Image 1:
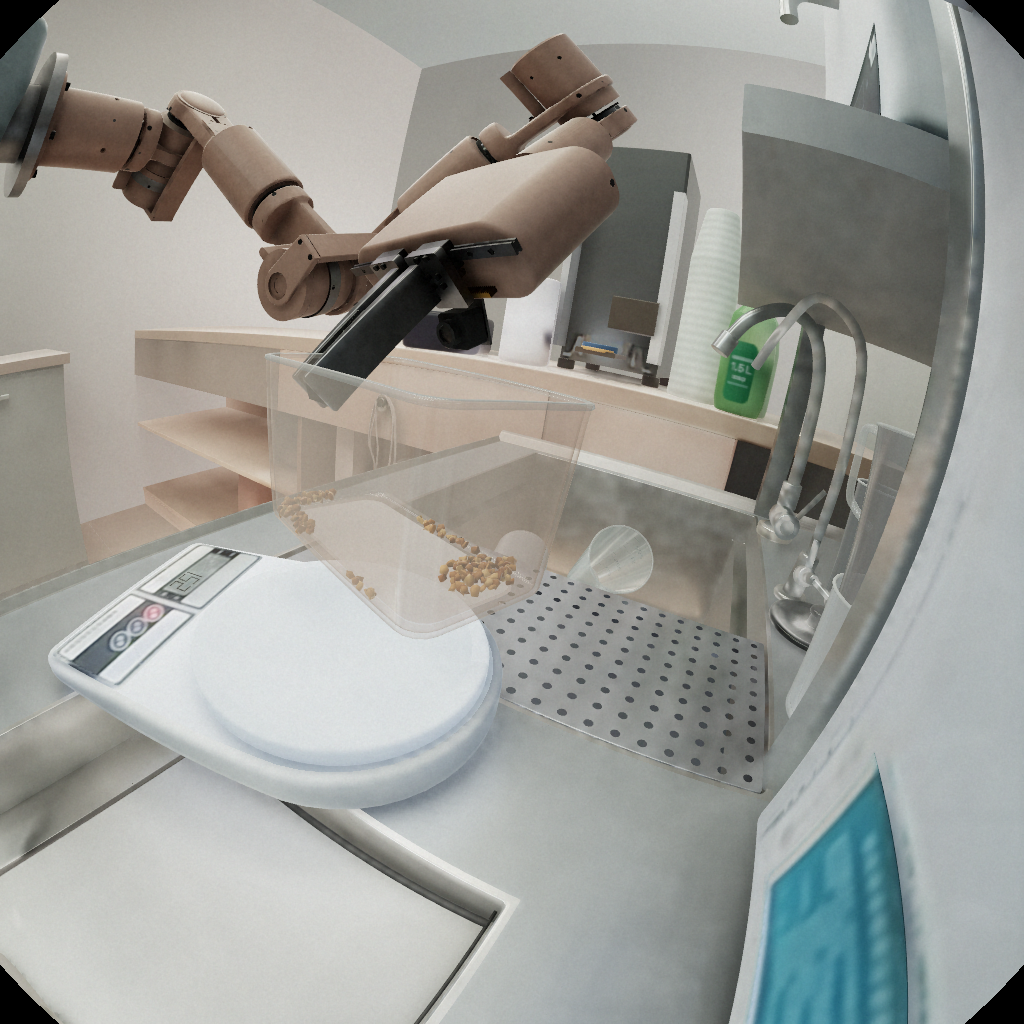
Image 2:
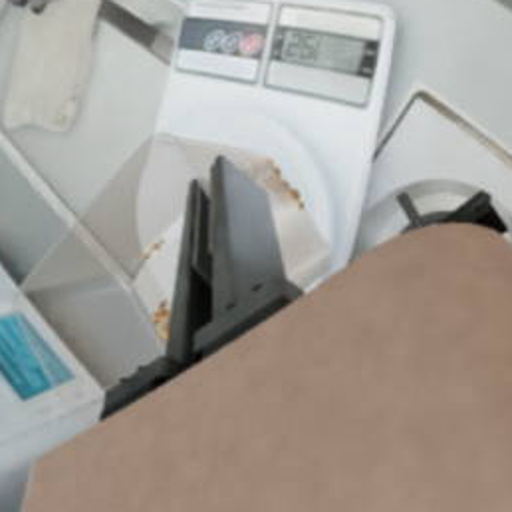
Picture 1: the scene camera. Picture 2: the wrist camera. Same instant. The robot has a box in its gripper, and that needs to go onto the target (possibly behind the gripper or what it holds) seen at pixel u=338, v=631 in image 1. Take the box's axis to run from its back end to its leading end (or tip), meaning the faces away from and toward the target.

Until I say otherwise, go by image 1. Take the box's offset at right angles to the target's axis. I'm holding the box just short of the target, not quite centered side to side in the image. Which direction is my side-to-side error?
Rightward.
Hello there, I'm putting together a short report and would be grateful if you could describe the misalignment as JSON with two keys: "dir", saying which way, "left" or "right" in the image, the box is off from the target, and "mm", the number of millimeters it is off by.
{"dir": "right", "mm": 24}
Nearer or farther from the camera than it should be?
farther
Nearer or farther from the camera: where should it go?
nearer
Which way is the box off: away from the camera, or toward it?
away
